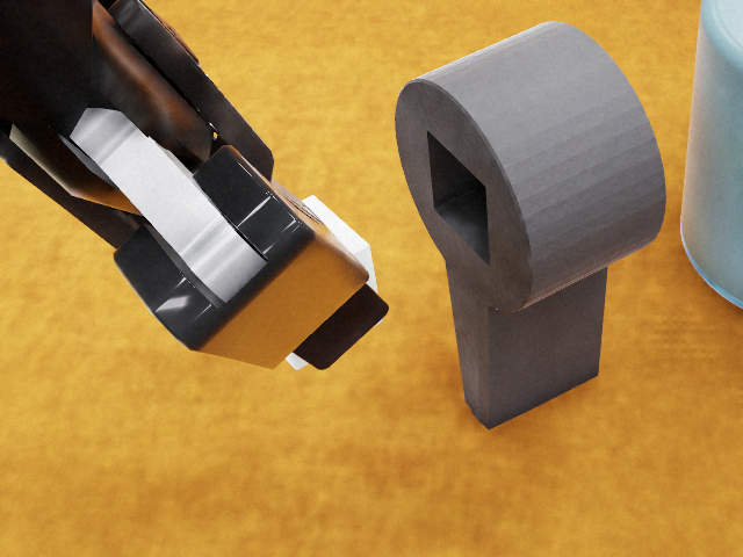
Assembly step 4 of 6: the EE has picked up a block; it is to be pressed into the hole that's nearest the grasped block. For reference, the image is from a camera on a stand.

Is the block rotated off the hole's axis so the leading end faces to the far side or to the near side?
Far side
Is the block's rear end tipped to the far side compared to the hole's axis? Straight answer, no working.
No
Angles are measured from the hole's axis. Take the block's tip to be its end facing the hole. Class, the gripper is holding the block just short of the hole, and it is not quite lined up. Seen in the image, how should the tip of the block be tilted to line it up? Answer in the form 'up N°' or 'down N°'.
down 3°
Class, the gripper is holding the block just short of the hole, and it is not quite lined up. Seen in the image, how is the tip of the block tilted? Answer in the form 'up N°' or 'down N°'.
up 3°
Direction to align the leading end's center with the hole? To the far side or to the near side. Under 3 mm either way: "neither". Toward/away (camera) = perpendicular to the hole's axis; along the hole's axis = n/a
Near side
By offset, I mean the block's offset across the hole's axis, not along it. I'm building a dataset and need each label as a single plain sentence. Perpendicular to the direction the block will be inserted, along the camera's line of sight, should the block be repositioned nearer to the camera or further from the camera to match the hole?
It should be repositioned nearer to the camera.
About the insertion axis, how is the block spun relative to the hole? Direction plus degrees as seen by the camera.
CCW 3°
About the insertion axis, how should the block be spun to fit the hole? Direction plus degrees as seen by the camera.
CW 3°
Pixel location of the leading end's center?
[348, 257]
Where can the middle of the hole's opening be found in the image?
[458, 198]
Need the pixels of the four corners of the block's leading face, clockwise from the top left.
[313, 193], [370, 244], [384, 322], [329, 270]
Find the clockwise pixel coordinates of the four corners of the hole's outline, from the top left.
[426, 129], [485, 186], [490, 267], [434, 209]
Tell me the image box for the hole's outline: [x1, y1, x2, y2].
[426, 129, 490, 267]
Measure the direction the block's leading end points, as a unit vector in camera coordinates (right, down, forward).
[0.82, -0.46, 0.34]
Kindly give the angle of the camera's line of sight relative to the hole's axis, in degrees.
68°
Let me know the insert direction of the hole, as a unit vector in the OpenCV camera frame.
[0.86, -0.41, 0.29]
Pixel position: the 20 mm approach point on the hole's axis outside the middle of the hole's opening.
[384, 233]
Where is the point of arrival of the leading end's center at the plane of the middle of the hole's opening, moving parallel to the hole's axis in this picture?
[446, 212]
